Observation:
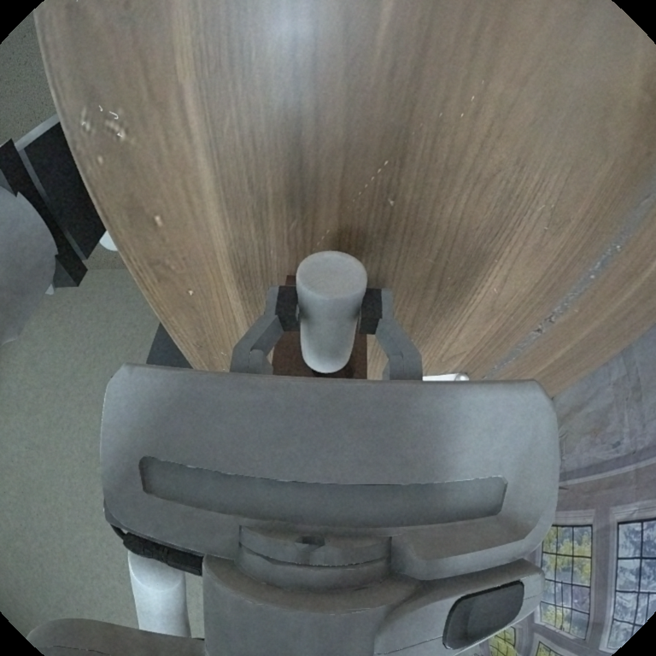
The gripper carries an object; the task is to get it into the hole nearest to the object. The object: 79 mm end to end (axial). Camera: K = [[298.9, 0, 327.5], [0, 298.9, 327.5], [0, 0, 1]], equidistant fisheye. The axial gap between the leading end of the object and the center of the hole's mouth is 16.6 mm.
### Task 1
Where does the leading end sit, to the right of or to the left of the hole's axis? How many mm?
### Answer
6.0 mm left

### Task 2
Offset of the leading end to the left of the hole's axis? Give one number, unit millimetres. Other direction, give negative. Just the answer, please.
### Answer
6.0

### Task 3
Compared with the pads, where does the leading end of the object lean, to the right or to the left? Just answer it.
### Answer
Left
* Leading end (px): (326, 353)
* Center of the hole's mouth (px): (333, 364)
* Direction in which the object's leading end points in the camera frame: [-0.04, 0.52, 0.86]
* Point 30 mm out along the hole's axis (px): (336, 343)
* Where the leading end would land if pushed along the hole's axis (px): (325, 363)
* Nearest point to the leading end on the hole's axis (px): (335, 353)
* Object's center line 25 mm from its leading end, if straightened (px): (327, 333)
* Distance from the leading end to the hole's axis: 6.0 mm
